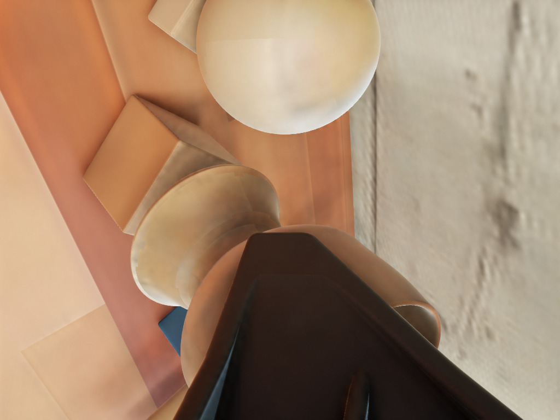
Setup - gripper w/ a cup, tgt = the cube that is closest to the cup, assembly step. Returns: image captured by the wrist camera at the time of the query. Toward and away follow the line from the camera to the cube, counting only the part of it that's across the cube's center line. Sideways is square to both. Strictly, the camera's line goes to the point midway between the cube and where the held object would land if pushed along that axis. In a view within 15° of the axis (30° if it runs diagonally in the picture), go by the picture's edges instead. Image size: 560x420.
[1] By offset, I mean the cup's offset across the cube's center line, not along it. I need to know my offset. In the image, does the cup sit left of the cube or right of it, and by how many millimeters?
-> Left of it, 2.6 mm

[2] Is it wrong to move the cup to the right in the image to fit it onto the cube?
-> No

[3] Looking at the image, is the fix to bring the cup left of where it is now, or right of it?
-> The fix is to bring it right.

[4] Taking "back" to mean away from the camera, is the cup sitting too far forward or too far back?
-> too far forward

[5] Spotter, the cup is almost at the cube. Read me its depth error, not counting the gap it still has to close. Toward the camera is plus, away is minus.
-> +5.8 mm

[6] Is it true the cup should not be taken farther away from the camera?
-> No
